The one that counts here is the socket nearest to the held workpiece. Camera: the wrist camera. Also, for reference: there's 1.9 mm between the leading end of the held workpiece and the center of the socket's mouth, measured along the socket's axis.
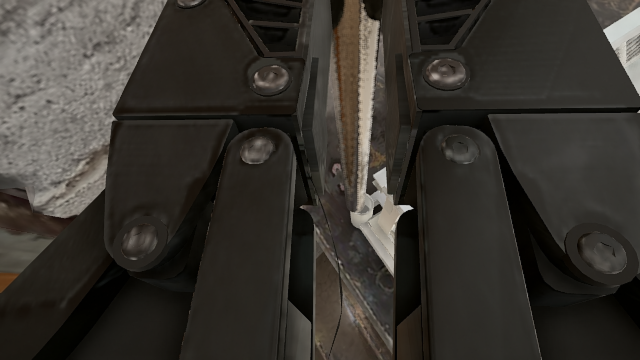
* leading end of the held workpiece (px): [355, 203]
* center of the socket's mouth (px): [361, 204]
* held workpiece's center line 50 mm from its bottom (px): [355, 185]
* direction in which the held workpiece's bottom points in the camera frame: [0.11, 0.32, 0.94]
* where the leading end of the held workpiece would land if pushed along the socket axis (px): [355, 204]

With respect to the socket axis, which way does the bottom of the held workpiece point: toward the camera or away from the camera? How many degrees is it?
away, 1 deg
